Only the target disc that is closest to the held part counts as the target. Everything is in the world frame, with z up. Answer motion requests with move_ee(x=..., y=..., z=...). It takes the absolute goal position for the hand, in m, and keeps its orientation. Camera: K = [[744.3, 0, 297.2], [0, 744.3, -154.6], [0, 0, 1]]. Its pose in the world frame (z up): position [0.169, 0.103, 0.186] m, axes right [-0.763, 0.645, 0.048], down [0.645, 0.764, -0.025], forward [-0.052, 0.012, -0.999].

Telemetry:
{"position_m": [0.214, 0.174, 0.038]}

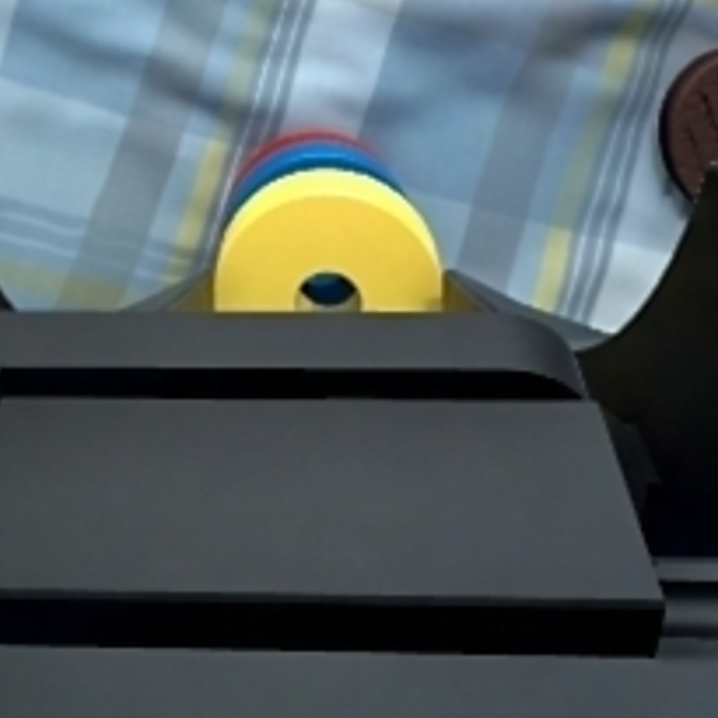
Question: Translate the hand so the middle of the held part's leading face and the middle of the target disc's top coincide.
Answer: move_ee(x=0.217, y=0.177, z=0.022)
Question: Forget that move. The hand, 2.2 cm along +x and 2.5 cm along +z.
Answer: move_ee(x=0.236, y=0.174, z=0.063)
